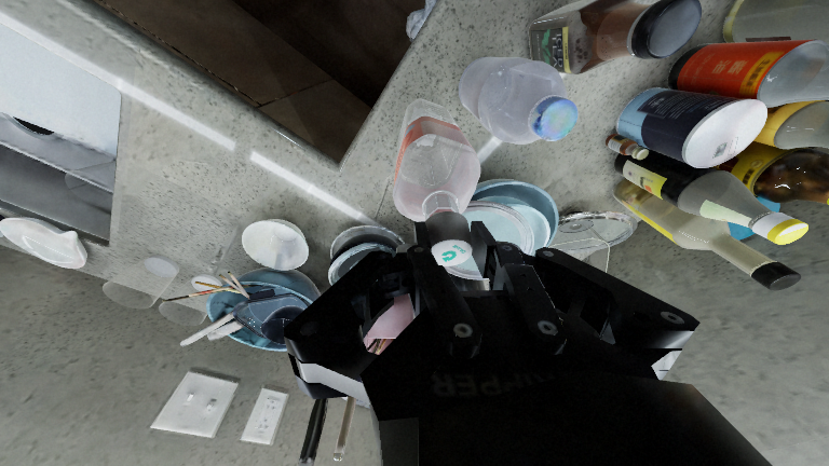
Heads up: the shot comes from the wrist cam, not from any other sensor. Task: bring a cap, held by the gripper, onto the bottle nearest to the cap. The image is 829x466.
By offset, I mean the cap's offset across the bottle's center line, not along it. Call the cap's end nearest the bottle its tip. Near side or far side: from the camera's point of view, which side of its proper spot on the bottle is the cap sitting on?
Near side
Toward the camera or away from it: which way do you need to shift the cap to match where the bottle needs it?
Away
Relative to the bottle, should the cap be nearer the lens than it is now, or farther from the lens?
Farther
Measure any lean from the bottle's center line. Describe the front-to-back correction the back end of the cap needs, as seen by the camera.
Leaning toward the camera
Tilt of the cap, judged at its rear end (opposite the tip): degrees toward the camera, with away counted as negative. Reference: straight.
-12.9°
